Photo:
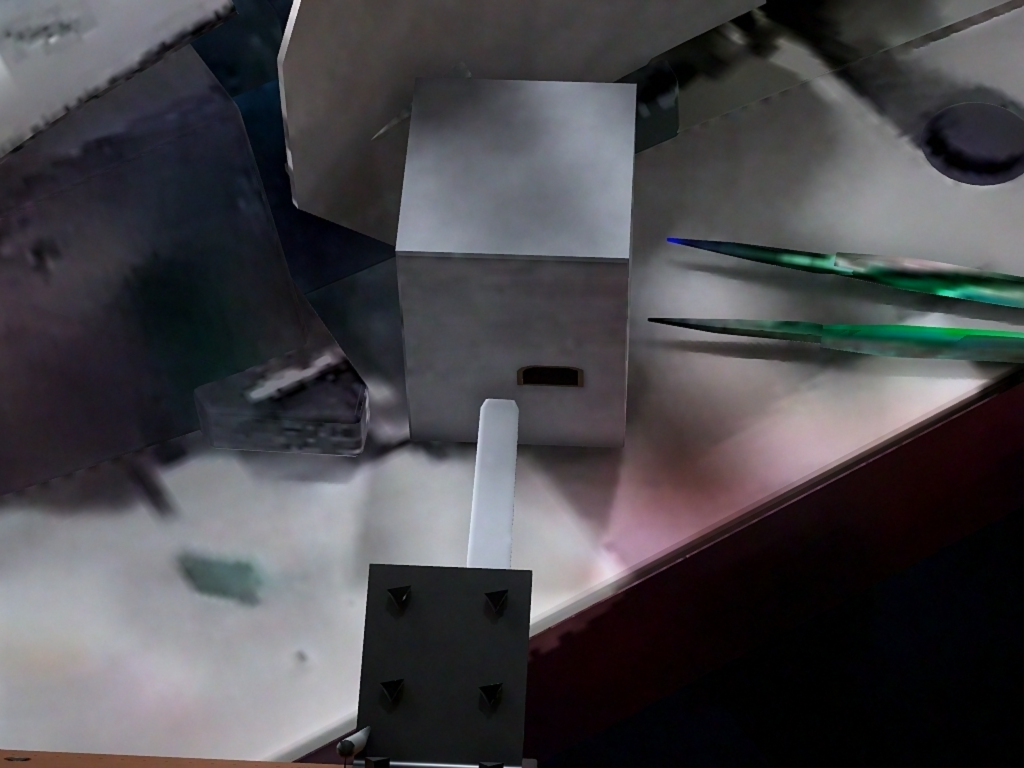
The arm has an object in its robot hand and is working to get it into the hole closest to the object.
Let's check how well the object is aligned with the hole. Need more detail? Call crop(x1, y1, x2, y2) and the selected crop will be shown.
crop(380, 290, 630, 540)
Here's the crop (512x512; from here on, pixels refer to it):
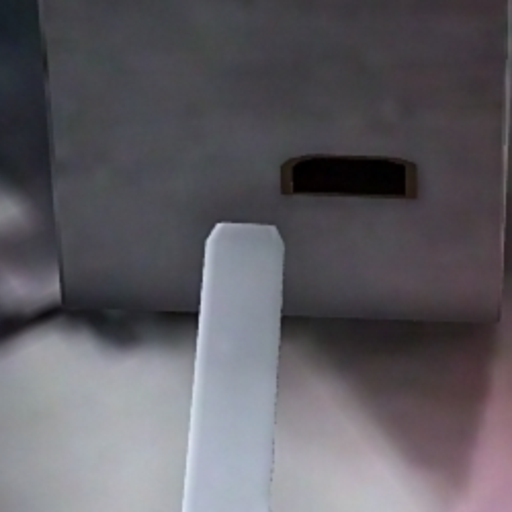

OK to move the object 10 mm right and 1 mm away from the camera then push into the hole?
No. Swing the object's rear end 16° toward the camera, pivoting on its leading end. Then make that move, and slide it straight in.
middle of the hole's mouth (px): (348, 176)
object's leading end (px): (246, 226)
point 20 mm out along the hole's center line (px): (338, 329)
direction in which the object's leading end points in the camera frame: [0.05, -0.92, 0.38]
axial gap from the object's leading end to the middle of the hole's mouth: 9 mm
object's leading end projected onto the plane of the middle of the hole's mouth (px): (251, 161)
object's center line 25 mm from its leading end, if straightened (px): (230, 423)
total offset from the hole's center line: 10 mm
